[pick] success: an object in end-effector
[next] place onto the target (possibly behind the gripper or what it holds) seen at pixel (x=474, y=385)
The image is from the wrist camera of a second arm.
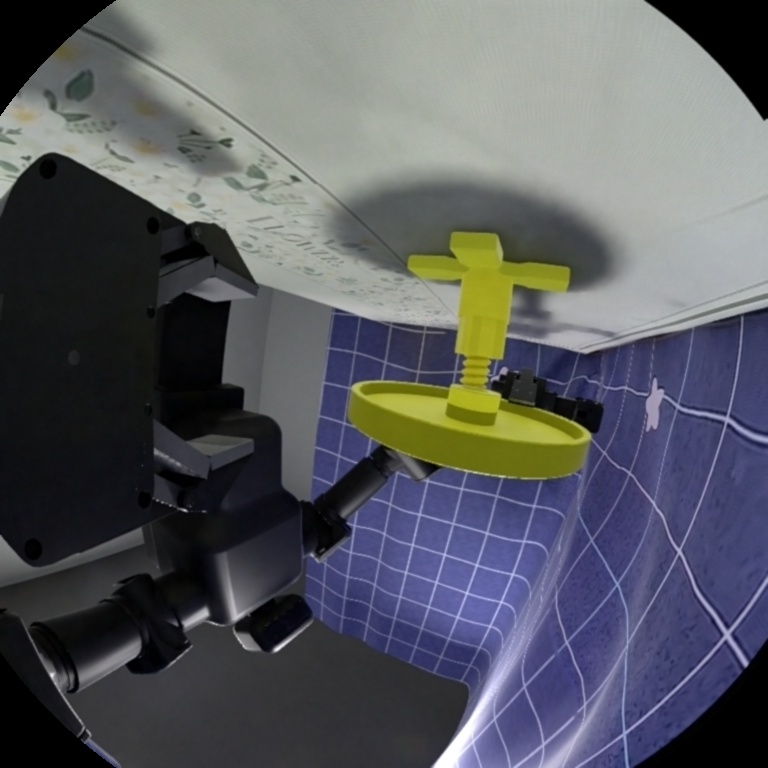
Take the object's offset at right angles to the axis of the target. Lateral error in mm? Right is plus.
2 mm

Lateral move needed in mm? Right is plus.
-2 mm

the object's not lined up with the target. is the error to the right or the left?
to the right
